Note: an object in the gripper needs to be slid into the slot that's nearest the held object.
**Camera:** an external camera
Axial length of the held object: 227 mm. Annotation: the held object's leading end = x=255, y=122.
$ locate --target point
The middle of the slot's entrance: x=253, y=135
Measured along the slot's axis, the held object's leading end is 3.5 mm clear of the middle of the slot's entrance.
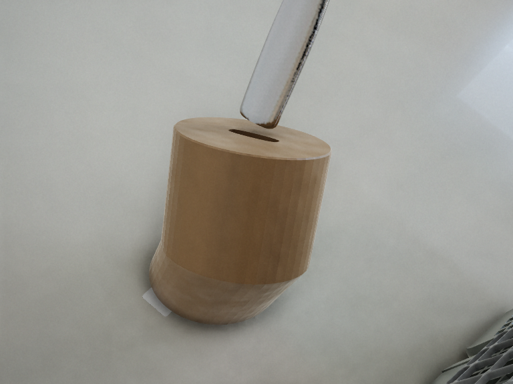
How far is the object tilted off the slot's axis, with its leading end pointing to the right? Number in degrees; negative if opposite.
-13
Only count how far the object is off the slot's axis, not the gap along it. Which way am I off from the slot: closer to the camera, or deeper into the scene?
Deeper into the scene.
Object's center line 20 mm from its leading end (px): x=273, y=78
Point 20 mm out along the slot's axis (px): x=261, y=86
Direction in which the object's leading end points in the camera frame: [-0.37, 0.88, 0.29]
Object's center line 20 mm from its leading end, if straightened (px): x=263, y=75
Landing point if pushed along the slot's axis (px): x=254, y=130
